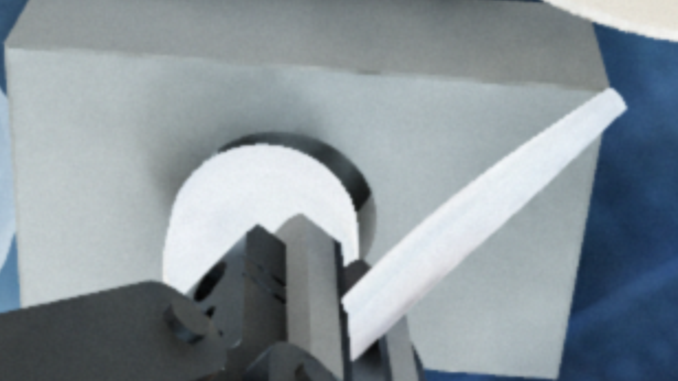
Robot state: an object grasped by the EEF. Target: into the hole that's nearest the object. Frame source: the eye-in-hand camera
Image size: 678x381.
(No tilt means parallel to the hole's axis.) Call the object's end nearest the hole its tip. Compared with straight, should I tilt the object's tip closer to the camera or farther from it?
Closer to the camera.

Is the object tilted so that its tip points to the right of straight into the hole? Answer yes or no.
no

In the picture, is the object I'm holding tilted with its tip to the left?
Yes

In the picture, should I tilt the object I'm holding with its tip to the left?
No

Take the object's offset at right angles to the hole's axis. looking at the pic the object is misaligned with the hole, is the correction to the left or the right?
to the right

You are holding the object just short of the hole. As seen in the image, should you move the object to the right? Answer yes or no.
Yes

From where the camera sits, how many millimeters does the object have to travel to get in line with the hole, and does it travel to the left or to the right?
2.5 mm, to the right
